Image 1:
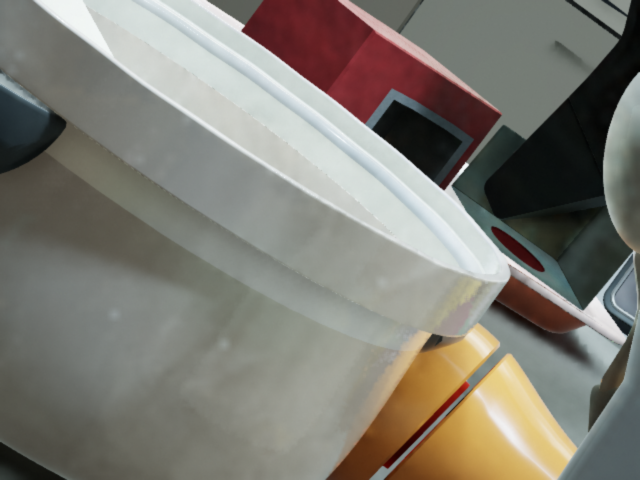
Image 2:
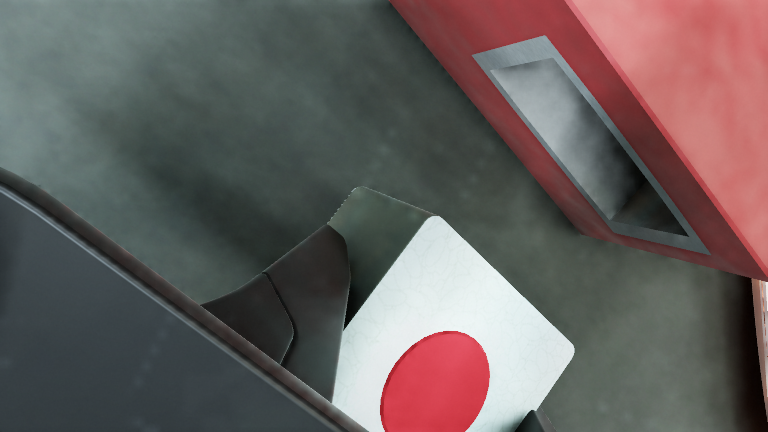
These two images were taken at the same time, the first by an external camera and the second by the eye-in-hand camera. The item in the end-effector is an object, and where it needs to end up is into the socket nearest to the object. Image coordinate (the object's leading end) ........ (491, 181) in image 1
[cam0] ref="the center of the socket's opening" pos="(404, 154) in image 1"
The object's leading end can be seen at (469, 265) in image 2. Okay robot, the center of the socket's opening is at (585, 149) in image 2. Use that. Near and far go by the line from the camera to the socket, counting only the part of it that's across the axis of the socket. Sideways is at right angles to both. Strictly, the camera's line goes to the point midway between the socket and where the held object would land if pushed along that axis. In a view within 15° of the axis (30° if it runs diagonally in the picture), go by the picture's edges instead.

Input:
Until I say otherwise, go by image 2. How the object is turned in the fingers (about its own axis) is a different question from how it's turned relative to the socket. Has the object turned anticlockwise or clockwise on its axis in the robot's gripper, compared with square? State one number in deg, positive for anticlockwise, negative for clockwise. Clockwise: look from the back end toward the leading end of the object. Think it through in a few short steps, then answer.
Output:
Across its leading end, its midline runs from (393, 194) to (533, 325)
Square in the fingers, that would run from (380, 190) to (549, 333)
So it's rolled about 14° clockwise
Final answer: -14

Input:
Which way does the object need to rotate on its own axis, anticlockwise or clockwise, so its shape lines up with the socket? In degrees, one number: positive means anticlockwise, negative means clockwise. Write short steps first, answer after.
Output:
Across its leading end, its midline runs from (393, 194) to (533, 325)
Matched to the socket, that would run from (380, 190) to (549, 333)
So it's rolled about 14° clockwise
Final answer: 14

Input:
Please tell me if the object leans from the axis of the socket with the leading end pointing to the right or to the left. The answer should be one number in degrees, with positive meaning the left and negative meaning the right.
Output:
8

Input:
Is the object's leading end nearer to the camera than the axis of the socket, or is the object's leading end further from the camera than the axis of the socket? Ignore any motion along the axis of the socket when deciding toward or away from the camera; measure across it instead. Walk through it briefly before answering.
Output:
Image 2: leading end at (469, 265), socket at (585, 149)
Image 1: leading end at (491, 181), socket at (404, 154)
Let g be the gap along the axis, d the offset away from image 2's camera, and s the offset to the right in image 2
s ≈ -0.3 mm
In image 2 it looks 24.8 mm out along the axis: 0.93 g + 0.38 d = 24.8
In image 1 it looks -9.5 mm across the axis (down is positive): 0.87 d - 0.5 s = -9.5
Solving: g = 31.2 mm, d = -11.1 mm
Final answer: nearer

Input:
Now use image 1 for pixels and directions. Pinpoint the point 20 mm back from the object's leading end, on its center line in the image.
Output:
(547, 221)

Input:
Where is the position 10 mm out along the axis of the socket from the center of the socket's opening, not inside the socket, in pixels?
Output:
(427, 173)

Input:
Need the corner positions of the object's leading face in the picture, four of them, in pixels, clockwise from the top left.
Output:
(501, 122), (531, 180), (482, 238), (449, 183)

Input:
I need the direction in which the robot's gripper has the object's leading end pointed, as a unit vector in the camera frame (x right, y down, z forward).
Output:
[-0.71, -0.54, 0.46]

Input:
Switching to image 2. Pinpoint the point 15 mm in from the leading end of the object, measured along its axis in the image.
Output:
(412, 343)

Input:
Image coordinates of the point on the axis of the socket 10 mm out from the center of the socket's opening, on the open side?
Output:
(547, 188)

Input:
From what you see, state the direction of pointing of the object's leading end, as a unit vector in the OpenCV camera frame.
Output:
[0.60, -0.79, 0.14]

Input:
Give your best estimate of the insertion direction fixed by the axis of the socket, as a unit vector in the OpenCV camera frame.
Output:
[0.70, -0.70, 0.12]

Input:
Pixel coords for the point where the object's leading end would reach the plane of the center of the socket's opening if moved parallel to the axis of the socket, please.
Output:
(602, 129)

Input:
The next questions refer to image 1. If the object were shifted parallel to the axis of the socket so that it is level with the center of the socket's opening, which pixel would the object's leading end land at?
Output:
(417, 120)

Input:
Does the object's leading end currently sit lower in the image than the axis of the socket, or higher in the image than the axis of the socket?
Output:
higher
